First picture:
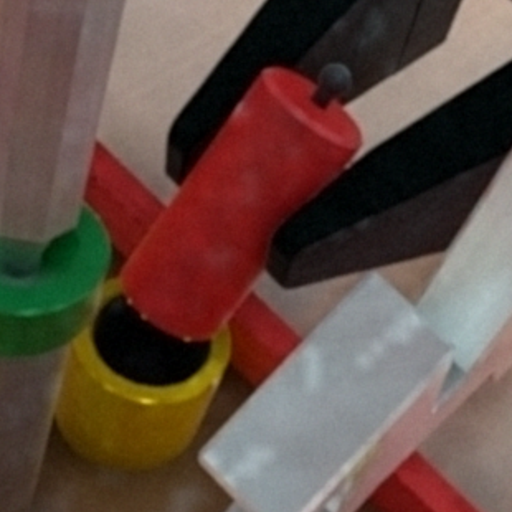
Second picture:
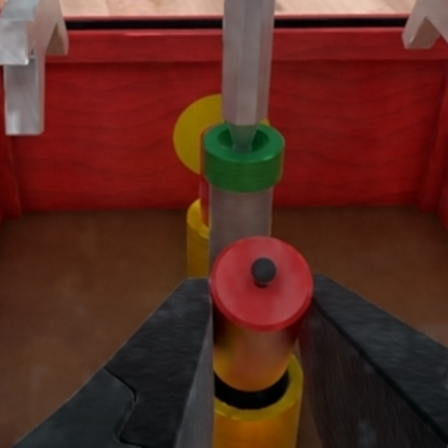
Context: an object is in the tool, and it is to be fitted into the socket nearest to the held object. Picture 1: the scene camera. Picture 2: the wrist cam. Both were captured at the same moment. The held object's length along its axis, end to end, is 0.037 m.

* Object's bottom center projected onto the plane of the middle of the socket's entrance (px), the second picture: (247, 376)
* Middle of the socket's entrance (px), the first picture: (154, 334)
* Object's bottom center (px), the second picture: (248, 351)
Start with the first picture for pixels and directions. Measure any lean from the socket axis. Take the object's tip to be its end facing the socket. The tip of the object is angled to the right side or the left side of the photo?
It is angled to the left side.
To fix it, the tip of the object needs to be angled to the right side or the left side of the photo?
It needs to be angled to the right side.
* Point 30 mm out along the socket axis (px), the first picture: (209, 177)
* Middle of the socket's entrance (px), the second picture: (247, 373)
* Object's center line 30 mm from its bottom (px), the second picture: (260, 285)
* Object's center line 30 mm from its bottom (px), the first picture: (307, 117)
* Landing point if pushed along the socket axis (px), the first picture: (158, 332)
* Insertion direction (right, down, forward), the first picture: [-0.37, 0.63, 0.68]
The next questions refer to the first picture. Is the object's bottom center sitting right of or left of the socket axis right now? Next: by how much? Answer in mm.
Right, 0.4 mm
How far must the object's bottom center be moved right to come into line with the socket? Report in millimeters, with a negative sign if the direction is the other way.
-0.4
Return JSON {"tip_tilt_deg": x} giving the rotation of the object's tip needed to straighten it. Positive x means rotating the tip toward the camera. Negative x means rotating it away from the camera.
{"tip_tilt_deg": -21.3}
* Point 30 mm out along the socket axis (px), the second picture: (255, 243)
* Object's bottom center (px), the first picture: (168, 303)
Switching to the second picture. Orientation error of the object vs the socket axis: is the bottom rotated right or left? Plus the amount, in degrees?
Left, 2.1°
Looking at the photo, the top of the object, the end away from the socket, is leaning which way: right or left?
right
